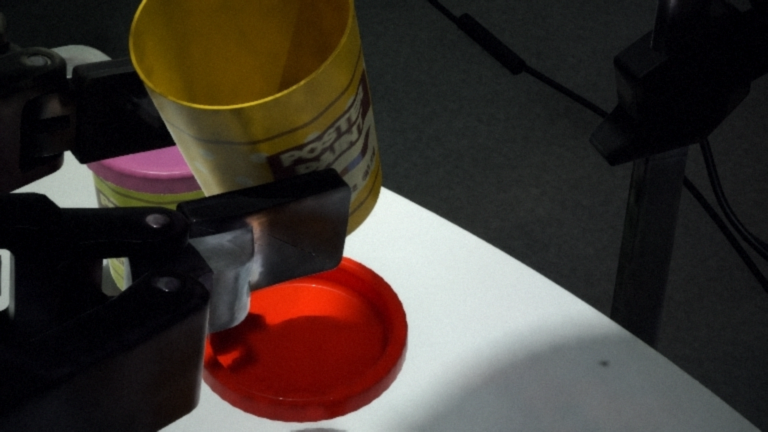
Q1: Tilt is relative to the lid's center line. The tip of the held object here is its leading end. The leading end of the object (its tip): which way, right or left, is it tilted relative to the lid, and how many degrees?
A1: Right, 12.5°
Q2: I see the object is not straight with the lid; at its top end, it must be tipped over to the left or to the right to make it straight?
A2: It must be tipped to the right.
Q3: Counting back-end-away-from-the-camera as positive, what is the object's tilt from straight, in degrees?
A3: -8.6 degrees
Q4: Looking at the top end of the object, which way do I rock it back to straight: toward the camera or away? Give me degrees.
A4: Away from the camera, 8.6°
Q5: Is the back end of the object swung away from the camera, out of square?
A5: No
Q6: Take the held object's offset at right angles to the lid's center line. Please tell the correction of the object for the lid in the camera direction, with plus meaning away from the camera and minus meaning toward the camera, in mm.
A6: -1 mm
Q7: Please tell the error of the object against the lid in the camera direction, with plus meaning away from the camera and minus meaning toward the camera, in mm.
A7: +1 mm
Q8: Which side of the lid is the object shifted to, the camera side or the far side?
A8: The far side, 1 mm.
